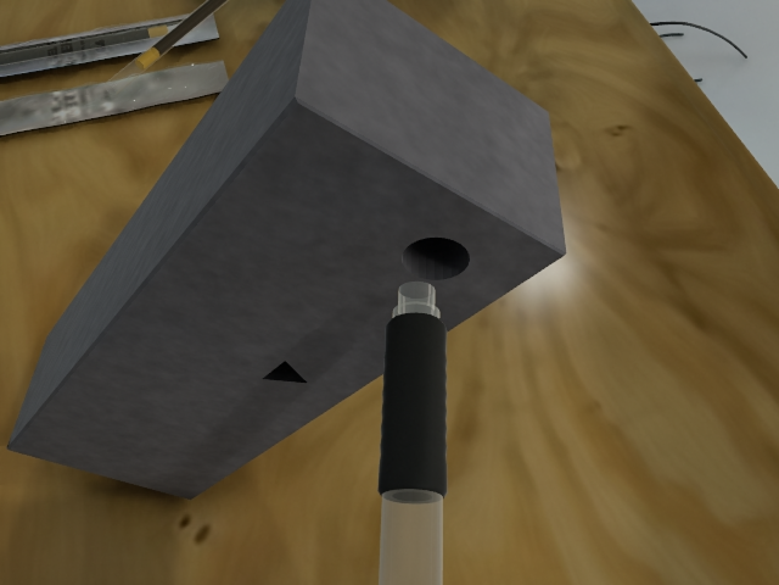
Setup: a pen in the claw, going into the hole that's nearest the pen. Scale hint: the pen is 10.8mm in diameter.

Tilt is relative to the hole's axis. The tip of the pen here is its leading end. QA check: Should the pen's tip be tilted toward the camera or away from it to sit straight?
The tip should be tilted 8° away from the camera.

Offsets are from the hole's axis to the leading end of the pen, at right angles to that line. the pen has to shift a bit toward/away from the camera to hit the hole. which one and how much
away, 0.7 mm

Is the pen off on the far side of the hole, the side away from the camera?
No

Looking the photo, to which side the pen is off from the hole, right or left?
Left
